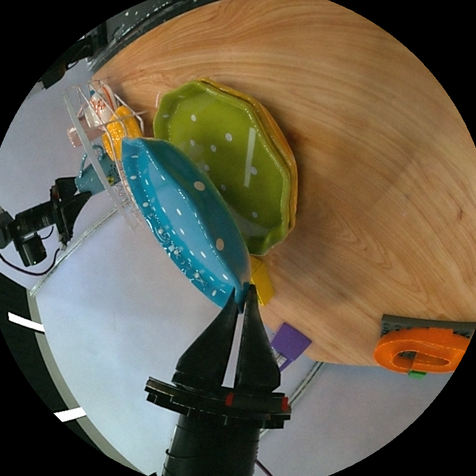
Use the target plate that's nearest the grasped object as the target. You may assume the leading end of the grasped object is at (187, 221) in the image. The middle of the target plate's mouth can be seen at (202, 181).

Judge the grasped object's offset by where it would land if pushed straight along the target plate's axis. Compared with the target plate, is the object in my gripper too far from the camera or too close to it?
It's too far from the camera.
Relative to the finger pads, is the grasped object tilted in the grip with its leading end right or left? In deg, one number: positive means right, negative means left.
34.3
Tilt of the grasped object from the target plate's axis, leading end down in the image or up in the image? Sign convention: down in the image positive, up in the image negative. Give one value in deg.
3.3
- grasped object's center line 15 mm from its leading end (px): (175, 229)
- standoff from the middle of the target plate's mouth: 33 mm
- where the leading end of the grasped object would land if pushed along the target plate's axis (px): (210, 204)
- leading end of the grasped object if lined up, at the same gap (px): (175, 199)
